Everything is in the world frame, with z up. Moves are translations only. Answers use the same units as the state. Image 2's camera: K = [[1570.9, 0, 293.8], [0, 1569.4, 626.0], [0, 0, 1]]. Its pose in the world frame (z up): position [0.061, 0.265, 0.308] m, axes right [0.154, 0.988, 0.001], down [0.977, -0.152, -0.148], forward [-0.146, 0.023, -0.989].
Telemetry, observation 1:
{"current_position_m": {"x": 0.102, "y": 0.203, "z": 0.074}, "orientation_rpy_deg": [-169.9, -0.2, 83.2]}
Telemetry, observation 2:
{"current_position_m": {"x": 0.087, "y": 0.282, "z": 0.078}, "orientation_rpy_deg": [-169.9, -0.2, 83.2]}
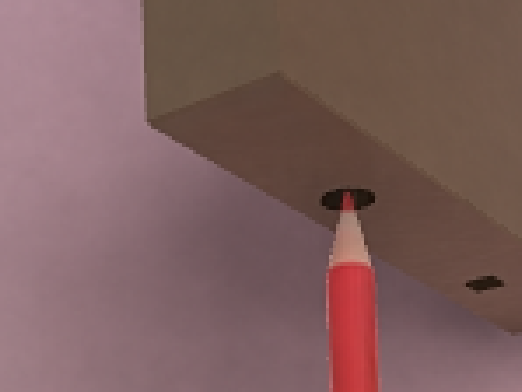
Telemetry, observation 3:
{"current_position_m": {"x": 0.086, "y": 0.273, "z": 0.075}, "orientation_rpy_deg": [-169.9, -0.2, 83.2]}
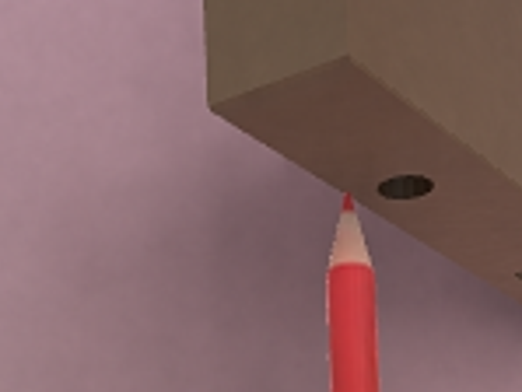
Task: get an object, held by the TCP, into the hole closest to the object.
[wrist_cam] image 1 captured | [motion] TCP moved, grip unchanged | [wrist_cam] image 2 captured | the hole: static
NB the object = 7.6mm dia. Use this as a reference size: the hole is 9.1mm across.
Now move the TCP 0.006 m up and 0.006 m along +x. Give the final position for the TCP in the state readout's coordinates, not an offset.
{"x": 0.092, "y": 0.273, "z": 0.081}
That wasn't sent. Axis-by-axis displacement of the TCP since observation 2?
{"x": -0.001, "y": -0.009, "z": -0.003}
